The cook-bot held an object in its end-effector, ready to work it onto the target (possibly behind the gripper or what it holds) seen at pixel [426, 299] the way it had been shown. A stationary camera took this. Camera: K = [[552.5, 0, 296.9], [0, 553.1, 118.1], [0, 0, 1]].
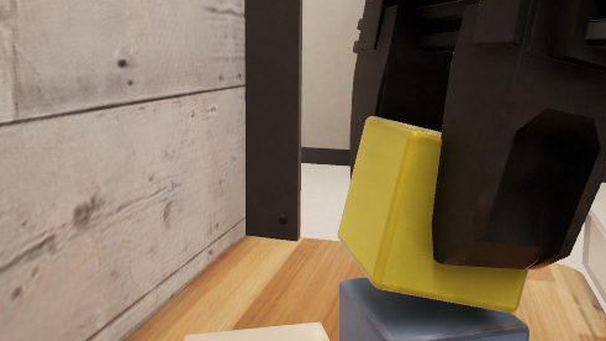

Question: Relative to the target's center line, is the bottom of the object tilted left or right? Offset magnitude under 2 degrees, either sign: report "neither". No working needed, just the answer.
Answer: left
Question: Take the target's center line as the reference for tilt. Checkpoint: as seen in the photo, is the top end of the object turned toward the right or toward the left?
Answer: right
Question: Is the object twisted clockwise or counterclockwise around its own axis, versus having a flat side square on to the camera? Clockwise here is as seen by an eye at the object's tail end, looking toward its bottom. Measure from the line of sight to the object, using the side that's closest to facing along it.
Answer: counterclockwise
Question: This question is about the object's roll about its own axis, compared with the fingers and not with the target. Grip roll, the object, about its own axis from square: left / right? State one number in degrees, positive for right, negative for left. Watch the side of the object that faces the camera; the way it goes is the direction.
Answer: -8
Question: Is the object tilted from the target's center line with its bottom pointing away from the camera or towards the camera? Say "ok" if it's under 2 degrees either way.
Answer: towards
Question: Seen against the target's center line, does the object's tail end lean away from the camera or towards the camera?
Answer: away
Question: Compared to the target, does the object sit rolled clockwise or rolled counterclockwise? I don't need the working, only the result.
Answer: clockwise
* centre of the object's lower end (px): [417, 273]
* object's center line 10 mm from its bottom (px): [430, 227]
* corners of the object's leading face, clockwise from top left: [334, 238], [451, 261], [519, 317], [372, 290]
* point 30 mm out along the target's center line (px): [431, 157]
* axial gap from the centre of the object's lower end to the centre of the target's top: 6 mm
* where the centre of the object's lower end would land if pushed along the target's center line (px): [416, 299]
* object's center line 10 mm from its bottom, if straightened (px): [419, 226]
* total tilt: 14 degrees
